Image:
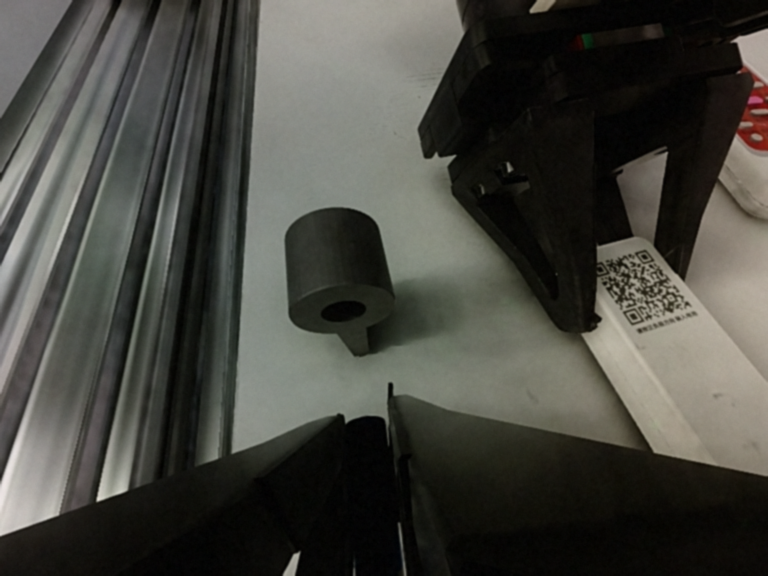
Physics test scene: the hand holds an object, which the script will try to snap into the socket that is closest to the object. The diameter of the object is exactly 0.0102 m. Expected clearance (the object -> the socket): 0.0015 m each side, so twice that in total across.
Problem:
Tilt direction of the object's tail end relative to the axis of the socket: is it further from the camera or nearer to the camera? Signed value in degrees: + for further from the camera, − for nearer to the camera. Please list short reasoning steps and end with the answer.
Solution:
If it were straight, the object would be seen about 80° from end-on
It's seen about 74° from end-on
Its tail end leans 80 - 74 = 6° nearer to the camera, so its leading end points further from the camera
Answer: -6

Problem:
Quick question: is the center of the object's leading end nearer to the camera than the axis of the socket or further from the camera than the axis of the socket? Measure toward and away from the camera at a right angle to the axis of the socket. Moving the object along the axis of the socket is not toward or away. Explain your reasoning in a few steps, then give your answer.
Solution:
Leading end at (364, 417), socket at (343, 312)
Gap along the axis ≈ 29.0 mm
Pushed straight in, it lands at (349, 317)
Its miss has a component of 6.0 px further from the camera
Scale that way ≈ 1.48 px/mm
Offset = 6.0 / 1.48 = 4.1 mm
Answer: Further

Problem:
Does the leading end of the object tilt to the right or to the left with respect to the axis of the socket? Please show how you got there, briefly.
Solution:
Leading end at (364, 417)
30 mm back along its center line: (379, 563)
If it were straight, that would be at (386, 560)
The difference has a component of 8.1 px to the left
At about 4.75 px/mm, that's 8.1 / 4.75 = 1.7 mm
Its tail end leans asin(1.7 / 30) = 3° that way, so its leading end points to the right
Answer: Right

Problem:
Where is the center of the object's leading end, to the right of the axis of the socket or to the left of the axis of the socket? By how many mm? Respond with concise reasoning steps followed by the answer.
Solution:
Leading end at (364, 417), socket at (343, 312)
Gap along the axis ≈ 29.0 mm
Pushed straight in, it lands at (349, 317)
Its miss has a component of 5.2 px to the right
Scale that way ≈ 3.41 px/mm
Offset = 5.2 / 3.41 = 1.5 mm
Answer: Right, 1.5 mm
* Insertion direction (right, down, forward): [-0.18, -0.85, 0.49]
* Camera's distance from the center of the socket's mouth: 10.1 cm
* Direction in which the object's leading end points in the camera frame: [-0.13, -0.80, 0.58]
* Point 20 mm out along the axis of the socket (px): (353, 379)
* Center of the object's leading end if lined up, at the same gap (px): (358, 415)
